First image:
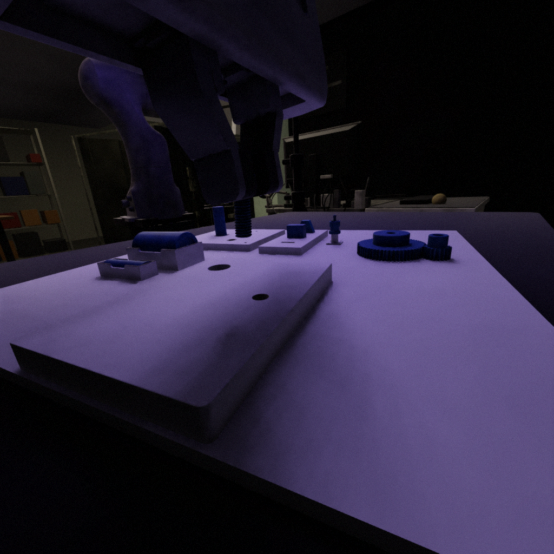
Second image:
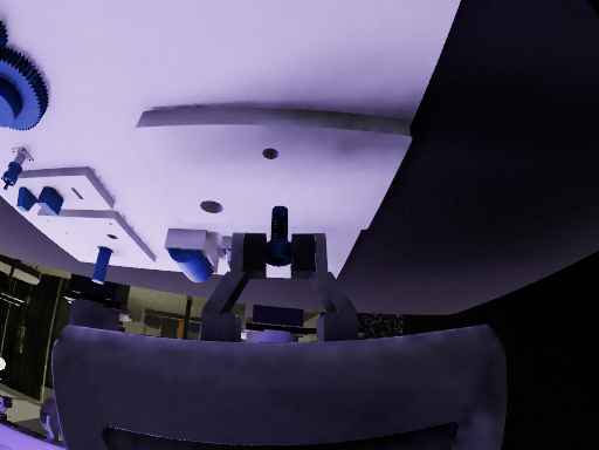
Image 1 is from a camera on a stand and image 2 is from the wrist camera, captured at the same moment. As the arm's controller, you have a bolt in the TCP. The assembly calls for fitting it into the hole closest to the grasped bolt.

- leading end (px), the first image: (243, 236)
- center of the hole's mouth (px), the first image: (260, 296)
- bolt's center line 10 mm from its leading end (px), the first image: (242, 214)
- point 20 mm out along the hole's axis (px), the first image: (257, 260)
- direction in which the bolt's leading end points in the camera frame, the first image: [-0.01, 0.93, 0.37]
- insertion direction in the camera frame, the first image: [0.06, 0.95, 0.31]
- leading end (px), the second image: (280, 209)
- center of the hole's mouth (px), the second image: (270, 154)
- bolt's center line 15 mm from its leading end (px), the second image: (279, 235)
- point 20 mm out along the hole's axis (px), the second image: (267, 183)
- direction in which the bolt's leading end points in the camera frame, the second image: [-0.01, -0.83, 0.55]
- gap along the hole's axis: 34.1 mm
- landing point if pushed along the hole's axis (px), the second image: (283, 157)
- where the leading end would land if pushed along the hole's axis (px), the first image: (250, 301)

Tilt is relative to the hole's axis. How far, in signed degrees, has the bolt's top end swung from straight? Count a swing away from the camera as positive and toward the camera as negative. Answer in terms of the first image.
-4°

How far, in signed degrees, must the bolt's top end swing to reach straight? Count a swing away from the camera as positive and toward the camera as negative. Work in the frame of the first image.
+4°

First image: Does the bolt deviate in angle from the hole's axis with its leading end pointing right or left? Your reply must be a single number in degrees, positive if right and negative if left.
-4

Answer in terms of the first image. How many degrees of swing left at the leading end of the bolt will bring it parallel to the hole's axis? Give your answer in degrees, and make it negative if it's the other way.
-4

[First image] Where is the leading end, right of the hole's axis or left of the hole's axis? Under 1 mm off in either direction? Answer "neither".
left

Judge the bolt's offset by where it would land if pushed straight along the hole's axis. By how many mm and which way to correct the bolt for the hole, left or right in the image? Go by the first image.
5.6 mm right

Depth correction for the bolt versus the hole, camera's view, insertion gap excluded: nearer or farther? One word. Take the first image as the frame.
farther

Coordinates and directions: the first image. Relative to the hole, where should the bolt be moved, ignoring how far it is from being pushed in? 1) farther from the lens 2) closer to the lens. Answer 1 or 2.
1

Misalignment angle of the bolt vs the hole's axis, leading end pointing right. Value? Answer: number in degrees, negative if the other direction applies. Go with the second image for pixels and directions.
-1

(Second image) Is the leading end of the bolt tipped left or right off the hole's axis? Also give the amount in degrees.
1° left
